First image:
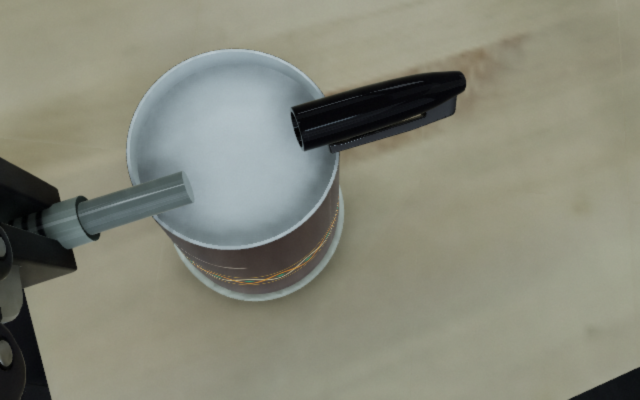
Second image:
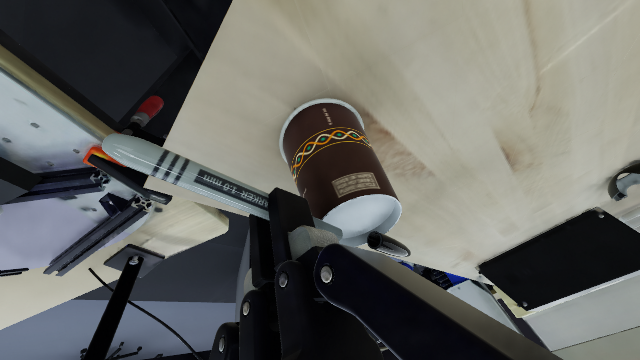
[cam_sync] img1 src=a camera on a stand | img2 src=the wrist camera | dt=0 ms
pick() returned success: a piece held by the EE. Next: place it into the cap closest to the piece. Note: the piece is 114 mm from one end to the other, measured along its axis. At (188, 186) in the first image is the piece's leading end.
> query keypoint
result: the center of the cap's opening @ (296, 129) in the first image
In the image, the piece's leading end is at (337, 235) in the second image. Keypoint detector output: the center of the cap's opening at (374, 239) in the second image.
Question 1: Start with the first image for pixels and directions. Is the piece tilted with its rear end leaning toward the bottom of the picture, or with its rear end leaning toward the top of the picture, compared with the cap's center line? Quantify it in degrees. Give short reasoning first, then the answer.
Leading end at (188, 186)
30 mm back along its center line: (76, 222)
If it were straight, that would be at (73, 221)
The difference has a component of 1.4 px toward the bottom of the picture
At about 3.9 px/mm, that's 1.4 / 3.9 = 0.4 mm
Its rear end leans asin(0.4 / 30) = 1° that way, so its leading end points toward the top of the picture
So: Down, 1 deg

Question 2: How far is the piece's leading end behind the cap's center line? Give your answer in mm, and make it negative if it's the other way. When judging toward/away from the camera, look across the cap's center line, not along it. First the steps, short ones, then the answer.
The first image: leading end at (188, 186), cap at (296, 129)
The second image: leading end at (337, 235), cap at (374, 239)
Let g be the gap along the axis, d the offset away from the first image's camera, and s the offset downward in the first image
s ≈ 6.3 mm
In the first image it looks 31.9 mm out along the axis: 0.99 g + 0.13 d = 31.9
In the second image it looks 5.5 mm across the axis (down is positive): -0.85 d + 0.52 s = 5.5
Solving: g = 32.6 mm, d = -2.6 mm
So: -2.6

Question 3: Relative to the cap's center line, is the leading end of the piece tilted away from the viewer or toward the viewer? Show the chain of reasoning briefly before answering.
Leading end at (188, 186)
30 mm back along its center line: (76, 222)
If it were straight, that would be at (73, 221)
The difference has a component of 2.1 px away from the viewer
At about 1.52 px/mm, that's 2.1 / 1.52 = 1.4 mm
Its rear end leans asin(1.4 / 30) = 3° that way, so its leading end points toward the viewer
So: Toward

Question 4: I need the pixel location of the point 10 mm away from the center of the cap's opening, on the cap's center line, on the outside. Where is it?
(262, 140)

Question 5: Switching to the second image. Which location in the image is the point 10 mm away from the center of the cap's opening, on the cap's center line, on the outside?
(365, 236)

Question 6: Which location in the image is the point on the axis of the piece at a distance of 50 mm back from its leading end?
(269, 207)

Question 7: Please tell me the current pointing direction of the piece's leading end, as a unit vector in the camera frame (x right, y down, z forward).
[0.72, 0.42, 0.55]

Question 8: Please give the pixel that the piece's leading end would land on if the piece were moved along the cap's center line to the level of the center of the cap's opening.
(367, 245)

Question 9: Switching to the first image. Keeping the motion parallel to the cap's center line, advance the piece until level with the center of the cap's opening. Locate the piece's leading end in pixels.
(304, 151)

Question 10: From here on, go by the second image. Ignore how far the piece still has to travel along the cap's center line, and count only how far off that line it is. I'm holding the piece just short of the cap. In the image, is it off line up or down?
down
